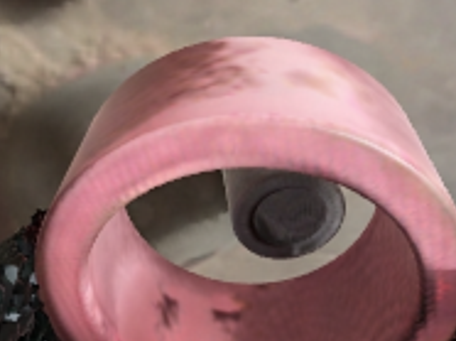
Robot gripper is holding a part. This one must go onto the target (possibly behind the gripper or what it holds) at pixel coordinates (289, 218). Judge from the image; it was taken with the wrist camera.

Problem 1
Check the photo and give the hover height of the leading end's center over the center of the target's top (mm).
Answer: 7

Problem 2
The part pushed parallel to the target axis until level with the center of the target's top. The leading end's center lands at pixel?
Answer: [243, 172]

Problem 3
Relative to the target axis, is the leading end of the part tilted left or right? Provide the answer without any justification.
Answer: right

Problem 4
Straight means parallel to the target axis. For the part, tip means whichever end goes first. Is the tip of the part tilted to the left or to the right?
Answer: The tip is tilted to the right.

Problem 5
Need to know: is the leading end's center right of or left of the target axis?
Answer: left

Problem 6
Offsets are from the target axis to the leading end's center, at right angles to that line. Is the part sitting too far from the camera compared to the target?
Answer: No

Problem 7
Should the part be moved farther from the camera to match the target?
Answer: Yes
